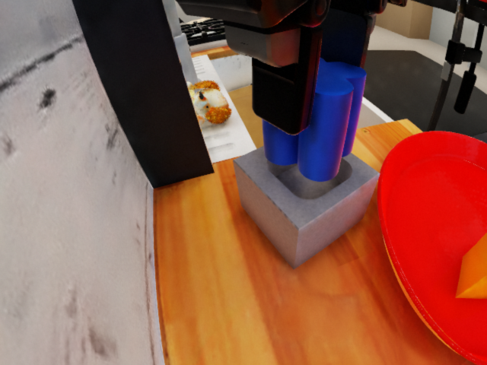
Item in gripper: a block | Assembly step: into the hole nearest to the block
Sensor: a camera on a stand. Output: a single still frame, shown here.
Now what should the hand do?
Twist the block 21° clockwise, as seen from its tail end. Move the block 0.07 cm to the right and 0.05 cm further from the camera. Then guide it straight in.

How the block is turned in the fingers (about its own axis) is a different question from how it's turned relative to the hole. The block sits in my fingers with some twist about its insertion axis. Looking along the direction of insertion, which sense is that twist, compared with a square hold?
Counterclockwise

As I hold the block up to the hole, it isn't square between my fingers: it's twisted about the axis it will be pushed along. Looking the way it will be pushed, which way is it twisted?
Counterclockwise

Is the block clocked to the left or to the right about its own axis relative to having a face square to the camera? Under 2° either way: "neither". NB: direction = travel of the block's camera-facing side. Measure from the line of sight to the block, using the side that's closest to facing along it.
Left
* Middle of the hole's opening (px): [309, 166]
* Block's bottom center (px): [309, 148]
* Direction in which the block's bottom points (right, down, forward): [0.10, 0.68, 0.72]
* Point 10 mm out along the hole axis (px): [310, 150]
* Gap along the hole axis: 1.11 cm
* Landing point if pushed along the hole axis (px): [308, 166]
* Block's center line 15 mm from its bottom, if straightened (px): [311, 121]
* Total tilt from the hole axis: 1°
